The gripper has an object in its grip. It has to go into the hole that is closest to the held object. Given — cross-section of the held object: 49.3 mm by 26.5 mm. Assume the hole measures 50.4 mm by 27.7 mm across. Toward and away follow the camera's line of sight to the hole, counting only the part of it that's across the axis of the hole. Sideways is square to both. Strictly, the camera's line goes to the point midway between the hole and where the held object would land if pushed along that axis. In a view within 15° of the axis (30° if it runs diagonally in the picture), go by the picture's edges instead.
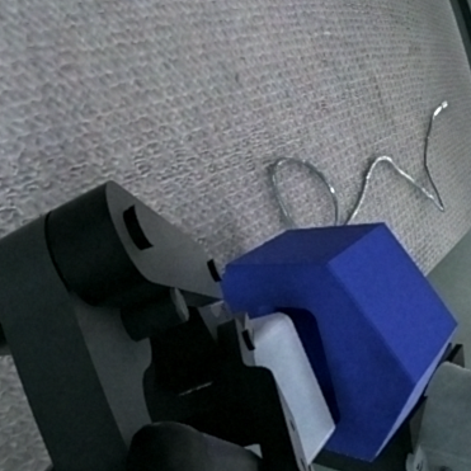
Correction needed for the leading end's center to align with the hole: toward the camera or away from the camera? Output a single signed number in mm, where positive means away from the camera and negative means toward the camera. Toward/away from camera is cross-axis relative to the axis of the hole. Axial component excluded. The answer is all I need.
2.6

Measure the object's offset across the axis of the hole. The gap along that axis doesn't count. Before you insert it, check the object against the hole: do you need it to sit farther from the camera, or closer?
Farther
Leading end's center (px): [283, 379]
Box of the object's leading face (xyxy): [229, 310, 338, 436]
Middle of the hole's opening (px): [299, 366]

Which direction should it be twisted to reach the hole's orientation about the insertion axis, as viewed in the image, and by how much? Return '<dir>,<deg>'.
clockwise,11

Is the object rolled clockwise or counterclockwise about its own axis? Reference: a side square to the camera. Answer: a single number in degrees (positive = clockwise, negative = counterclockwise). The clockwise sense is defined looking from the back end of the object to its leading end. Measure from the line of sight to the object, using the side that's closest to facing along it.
29

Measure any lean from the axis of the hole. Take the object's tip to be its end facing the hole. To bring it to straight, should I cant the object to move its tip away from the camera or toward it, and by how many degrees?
Tip toward the camera, 10°

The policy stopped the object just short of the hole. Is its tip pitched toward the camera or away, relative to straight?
Its tip is pitched away from the camera.
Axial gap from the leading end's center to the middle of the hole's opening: 11.4 mm
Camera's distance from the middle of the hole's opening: 17.6 cm
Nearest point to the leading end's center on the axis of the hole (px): [281, 383]
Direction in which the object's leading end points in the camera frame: [0.57, -0.36, 0.74]
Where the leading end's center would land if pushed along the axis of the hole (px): [302, 363]
